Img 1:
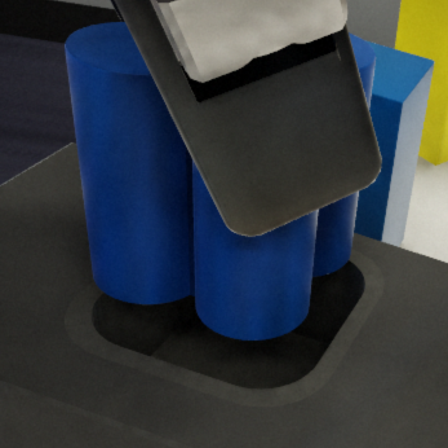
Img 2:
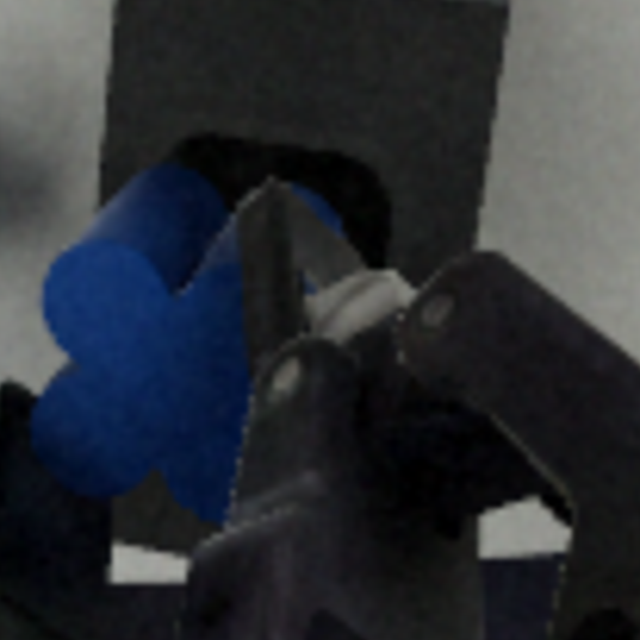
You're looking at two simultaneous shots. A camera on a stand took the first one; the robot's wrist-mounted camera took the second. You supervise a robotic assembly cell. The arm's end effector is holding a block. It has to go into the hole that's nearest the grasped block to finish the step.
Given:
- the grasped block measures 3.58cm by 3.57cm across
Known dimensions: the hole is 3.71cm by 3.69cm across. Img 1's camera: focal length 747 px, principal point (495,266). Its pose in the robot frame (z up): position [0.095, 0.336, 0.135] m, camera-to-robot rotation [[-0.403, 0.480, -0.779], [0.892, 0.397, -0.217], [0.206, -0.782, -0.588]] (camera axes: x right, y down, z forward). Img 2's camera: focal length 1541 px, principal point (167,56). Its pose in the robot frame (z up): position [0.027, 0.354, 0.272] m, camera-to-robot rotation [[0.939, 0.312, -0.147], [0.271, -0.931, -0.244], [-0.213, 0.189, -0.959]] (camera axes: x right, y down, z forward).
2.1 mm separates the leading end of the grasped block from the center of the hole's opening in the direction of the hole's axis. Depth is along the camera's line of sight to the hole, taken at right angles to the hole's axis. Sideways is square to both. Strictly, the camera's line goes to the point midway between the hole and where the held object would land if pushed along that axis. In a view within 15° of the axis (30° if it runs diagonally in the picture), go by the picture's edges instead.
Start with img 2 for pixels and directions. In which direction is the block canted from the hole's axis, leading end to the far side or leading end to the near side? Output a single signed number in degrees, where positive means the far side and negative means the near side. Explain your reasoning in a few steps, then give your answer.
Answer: Leading end at (222,286)
30 mm back along its center line: (181,359)
If it were straight, that would be at (183,360)
The difference has a component of 0.2 px to the near side
At about 6.85 px/mm, that's 0.2 / 6.85 = 0.0 mm
Its rear end leans asin(0.0 / 30) = 0° that way
So: 0
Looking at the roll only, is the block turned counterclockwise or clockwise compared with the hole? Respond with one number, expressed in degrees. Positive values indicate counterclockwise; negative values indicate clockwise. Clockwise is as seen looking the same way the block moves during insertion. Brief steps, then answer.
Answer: Across its leading end, its midline runs from (111,267) to (337,306)
Matched to the hole, that would run from (111,267) to (337,306)
So it's rolled about 0°
So: 0
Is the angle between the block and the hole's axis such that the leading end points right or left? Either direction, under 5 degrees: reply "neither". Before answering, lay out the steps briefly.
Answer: Leading end at (222,286)
30 mm back along its center line: (181,359)
If it were straight, that would be at (183,360)
The difference has a component of 2.2 px left
At about 7.44 px/mm, that's 2.2 / 7.44 = 0.3 mm
Its rear end leans asin(0.3 / 30) = 1° that way, so its leading end points right
So: neither
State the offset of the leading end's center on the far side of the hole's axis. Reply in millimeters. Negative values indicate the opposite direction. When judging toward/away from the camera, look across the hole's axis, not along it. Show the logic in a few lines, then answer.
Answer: Img 2: leading end at (222,286), hole at (263,260)
Img 1: leading end at (231,259), hole at (238,294)
Let g be the gap along the axis, d the offset away from img 2's camera, and s the offset to the right in img 2
s ≈ -3.7 mm
In img 2 it looks 6.3 mm out along the axis: 0.35 g + 0.94 d + 0.02 s = 6.3
In img 1 it looks 6.1 mm out along the axis: 0.76 g + 0.49 d - 0.43 s = 6.1
Solving: g = 2.1 mm, d = 6.0 mm
So: 6.0
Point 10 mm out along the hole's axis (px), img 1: (239,247)
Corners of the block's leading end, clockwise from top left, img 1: (67,284), (194,183), (365,239), (278,356)
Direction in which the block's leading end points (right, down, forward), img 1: [-0.21, 0.79, 0.58]
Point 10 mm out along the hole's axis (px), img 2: (252,281)
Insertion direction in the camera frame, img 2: [0.21, -0.19, 0.96]
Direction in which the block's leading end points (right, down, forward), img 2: [0.22, -0.18, 0.96]
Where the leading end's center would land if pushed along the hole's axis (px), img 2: (225,282)
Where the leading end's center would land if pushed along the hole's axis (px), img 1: (231,268)
